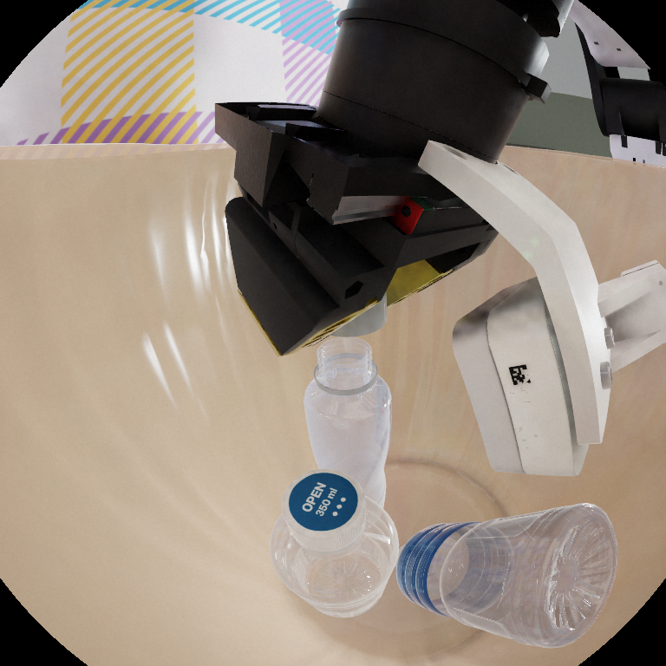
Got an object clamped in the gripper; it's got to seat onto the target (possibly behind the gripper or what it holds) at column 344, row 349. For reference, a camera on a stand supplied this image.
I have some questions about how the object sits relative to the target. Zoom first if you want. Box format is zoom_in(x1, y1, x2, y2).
zoom_in(280, 260, 400, 380)
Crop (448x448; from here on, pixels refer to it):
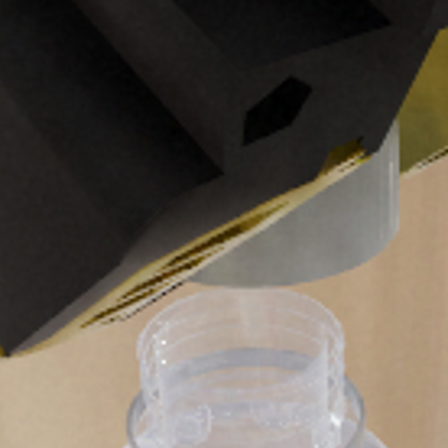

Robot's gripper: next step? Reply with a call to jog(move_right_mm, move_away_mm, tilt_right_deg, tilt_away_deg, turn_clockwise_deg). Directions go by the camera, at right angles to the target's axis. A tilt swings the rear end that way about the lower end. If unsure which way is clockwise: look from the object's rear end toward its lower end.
jog(-3.6, 4.0, -1, 0, 0)

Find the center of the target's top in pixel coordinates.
(239, 334)

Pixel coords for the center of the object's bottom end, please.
(259, 220)

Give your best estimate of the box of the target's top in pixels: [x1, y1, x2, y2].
[136, 283, 343, 395]

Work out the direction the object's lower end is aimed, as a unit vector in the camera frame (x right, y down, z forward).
[0.07, 0.88, 0.48]

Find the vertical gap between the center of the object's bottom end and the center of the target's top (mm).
19 mm

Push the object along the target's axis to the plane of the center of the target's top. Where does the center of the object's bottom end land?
(267, 348)

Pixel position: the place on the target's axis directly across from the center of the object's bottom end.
(230, 208)
